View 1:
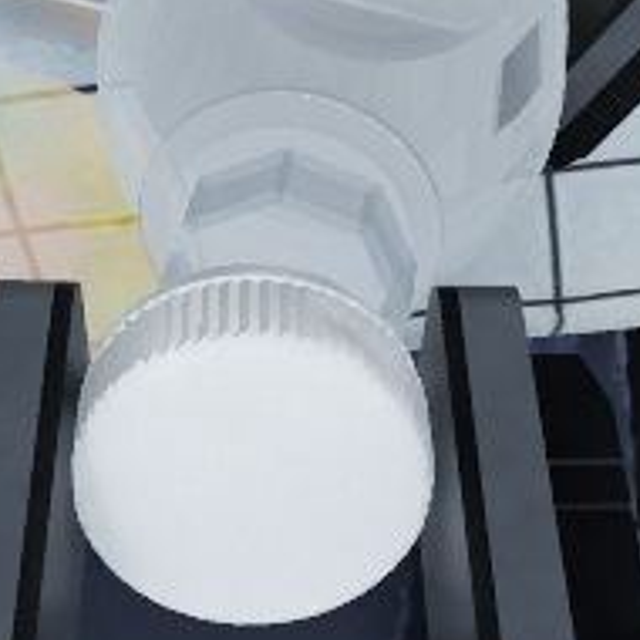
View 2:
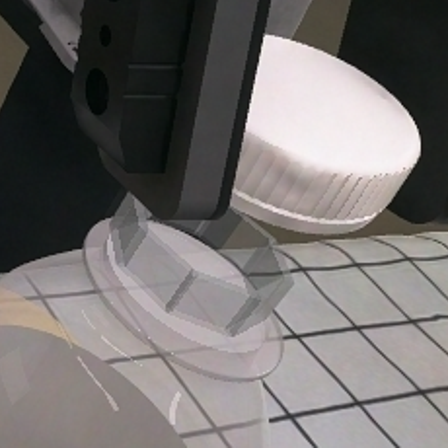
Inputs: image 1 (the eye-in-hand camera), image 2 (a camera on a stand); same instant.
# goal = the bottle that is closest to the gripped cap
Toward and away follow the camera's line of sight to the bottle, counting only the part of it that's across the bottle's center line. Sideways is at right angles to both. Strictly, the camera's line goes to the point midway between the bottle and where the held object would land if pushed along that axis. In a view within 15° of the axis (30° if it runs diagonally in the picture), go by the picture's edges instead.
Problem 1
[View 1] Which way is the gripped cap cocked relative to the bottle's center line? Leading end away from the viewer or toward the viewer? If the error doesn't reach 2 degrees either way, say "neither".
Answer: Away

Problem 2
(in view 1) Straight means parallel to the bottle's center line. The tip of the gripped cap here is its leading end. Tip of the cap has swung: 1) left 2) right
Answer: 1

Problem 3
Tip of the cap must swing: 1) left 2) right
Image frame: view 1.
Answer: 2
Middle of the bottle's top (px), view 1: (281, 303)
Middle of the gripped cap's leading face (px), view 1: (253, 410)
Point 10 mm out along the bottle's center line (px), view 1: (266, 365)
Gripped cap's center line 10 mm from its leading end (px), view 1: (252, 479)
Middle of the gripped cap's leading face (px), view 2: (261, 154)
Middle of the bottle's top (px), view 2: (209, 233)
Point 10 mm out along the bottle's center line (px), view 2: (242, 186)
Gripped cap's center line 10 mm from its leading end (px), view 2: (292, 102)
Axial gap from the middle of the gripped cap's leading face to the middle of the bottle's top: 15.9 mm
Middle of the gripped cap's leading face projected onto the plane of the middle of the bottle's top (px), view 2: (208, 230)
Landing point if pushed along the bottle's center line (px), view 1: (278, 309)

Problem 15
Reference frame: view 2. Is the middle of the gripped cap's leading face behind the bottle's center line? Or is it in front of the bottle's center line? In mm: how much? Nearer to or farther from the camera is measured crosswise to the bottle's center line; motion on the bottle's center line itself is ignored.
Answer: Behind, 0.6 mm

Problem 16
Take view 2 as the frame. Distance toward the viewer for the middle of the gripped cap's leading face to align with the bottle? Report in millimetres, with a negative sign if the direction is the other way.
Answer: 0.6

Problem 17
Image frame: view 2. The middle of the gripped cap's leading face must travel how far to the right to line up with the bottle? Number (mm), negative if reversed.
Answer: 0.3

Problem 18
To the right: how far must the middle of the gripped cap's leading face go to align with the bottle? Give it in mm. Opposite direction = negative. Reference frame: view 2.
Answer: 0.3
